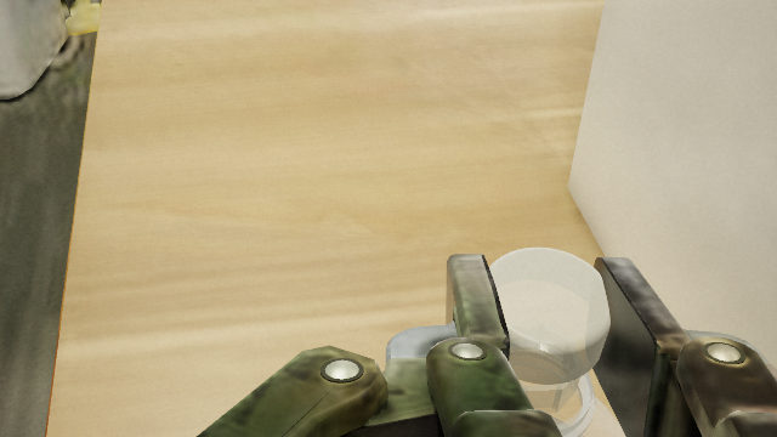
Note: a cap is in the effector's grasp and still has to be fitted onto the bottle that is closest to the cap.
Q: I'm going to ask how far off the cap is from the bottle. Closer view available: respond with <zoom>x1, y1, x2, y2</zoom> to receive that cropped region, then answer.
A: <zoom>410, 187, 660, 437</zoom>
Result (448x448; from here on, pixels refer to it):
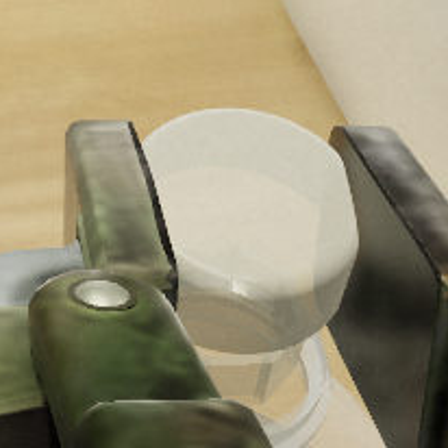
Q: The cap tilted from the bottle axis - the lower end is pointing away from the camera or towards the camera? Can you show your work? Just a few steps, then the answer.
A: If it were straight, the cap would be seen about 43° from end-on
It's seen about 38° from end-on
Its rear end leans 43 - 38 = 5° towards the camera, so its lower end points away from the camera
So: Away
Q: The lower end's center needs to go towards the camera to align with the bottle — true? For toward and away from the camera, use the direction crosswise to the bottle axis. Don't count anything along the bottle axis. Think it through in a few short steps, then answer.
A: Lower end at (229, 255), bottle at (222, 300)
Gap along the axis ≈ 13.9 mm
Pushed straight on, it lands at (213, 336)
Its miss has a component of 37.3 px towards the camera
Scale that way ≈ 6.54 px/mm
Offset = 37.3 / 6.54 = 5.7 mm
So: No
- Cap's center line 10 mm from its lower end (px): (243, 198)
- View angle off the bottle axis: 42 degrees
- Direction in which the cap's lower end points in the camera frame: [-0.02, 0.70, 0.72]
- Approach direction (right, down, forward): [-0.02, 0.76, 0.65]
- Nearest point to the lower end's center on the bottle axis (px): (239, 219)
